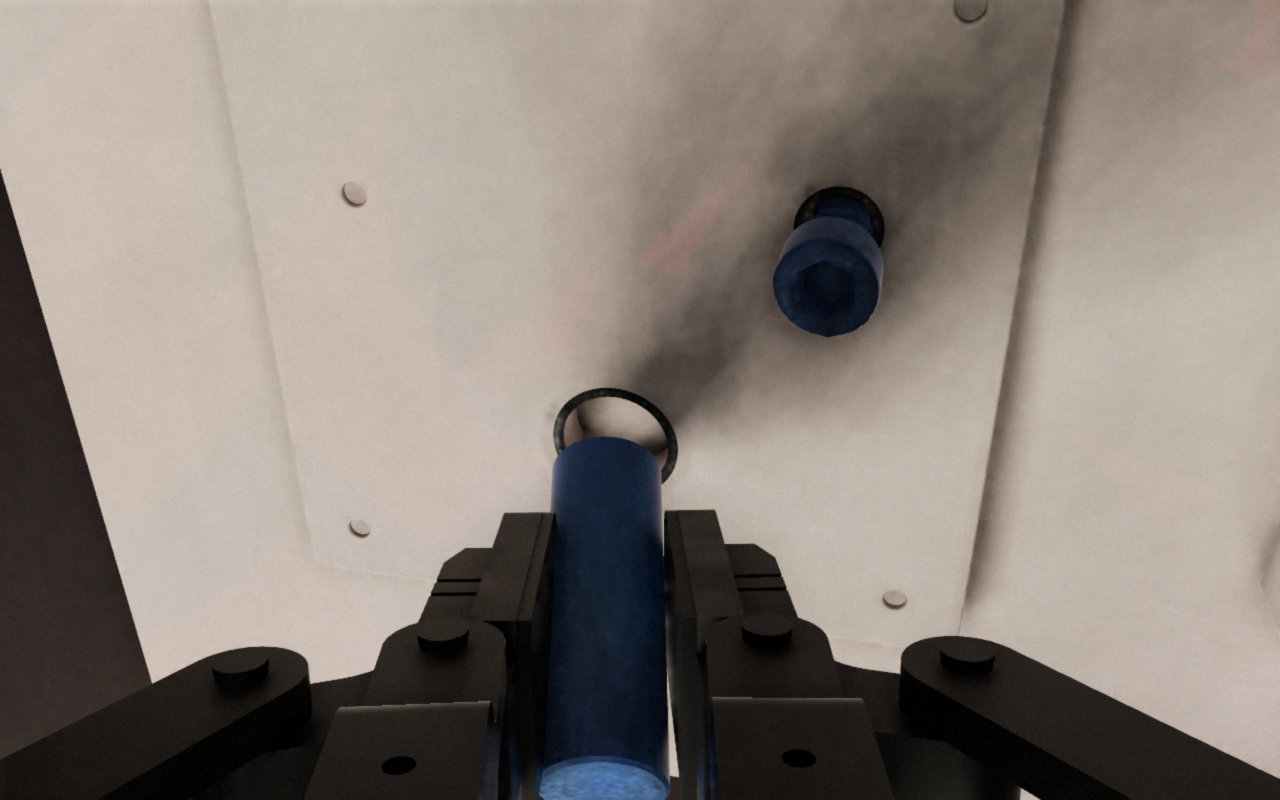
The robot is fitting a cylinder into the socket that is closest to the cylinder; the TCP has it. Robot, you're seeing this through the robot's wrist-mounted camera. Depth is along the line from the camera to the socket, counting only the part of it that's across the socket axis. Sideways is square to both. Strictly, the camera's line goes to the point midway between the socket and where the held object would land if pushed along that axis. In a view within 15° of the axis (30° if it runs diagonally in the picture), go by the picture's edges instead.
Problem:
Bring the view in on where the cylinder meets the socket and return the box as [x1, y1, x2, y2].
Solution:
[140, 220, 720, 800]
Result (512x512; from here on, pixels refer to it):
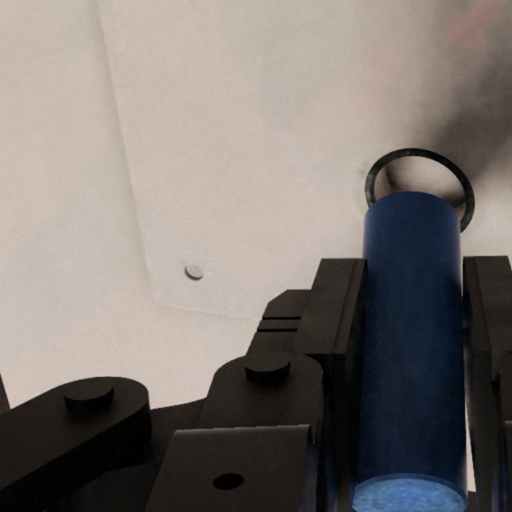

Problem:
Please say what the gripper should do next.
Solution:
Swing the cylinder's back end 17 degrees left and 11 degrees toward the camera, pivoting on its leading end. Move the cylinder 1 mm left and 2 mm away from the camera. Then slide it straight in.

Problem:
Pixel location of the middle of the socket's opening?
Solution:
x=419, y=197

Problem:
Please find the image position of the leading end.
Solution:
x=412, y=220

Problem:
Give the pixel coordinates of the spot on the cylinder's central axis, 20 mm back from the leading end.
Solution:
x=410, y=321

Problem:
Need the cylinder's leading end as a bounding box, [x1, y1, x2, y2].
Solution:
[364, 188, 459, 250]

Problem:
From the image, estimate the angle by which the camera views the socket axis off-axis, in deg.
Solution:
35 degrees

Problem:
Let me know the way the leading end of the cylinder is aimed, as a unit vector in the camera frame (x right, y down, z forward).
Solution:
[-0.01, -0.72, 0.69]

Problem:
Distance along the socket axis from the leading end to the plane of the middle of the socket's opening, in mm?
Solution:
10 mm

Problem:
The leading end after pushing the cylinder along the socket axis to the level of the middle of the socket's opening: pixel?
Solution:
x=425, y=190

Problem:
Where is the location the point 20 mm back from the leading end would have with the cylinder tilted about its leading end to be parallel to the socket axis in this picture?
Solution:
x=380, y=293

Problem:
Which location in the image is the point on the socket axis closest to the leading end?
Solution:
x=405, y=228
